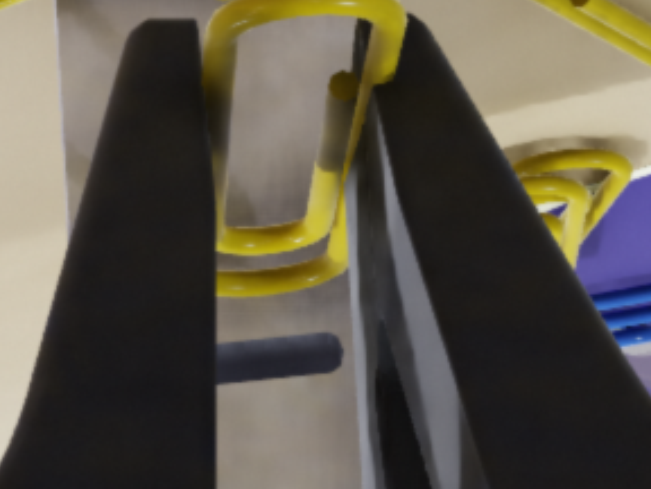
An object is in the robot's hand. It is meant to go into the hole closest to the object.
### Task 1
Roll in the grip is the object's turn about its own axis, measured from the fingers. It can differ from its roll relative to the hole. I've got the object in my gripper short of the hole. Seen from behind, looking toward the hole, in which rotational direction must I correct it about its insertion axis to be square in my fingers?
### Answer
Clockwise
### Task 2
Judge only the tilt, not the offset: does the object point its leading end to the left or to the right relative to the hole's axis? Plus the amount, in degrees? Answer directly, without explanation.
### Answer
Left, 4.8°
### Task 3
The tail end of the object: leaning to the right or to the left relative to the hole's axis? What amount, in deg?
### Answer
Right, 4.8°
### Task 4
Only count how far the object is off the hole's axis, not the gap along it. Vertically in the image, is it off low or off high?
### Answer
High
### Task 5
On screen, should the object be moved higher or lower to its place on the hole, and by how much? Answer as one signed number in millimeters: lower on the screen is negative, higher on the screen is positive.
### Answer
-4.2 mm
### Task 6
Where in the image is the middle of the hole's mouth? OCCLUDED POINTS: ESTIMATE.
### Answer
[246, 361]
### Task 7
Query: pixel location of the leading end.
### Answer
[257, 286]
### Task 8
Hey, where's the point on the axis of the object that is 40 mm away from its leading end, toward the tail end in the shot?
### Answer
[283, 70]
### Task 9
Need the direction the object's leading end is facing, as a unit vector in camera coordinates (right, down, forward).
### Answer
[-0.03, 0.48, 0.88]
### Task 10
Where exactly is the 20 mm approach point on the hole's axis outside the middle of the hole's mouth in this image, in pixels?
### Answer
[225, 275]
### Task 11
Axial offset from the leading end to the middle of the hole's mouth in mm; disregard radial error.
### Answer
Hard to tell from nearly end-on: roughly 0 to 15 mm. A side view would help.
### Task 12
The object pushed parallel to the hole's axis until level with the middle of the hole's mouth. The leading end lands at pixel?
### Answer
[258, 290]
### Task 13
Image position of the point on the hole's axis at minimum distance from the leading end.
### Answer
[245, 356]
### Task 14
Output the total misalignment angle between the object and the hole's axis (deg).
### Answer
4.8°
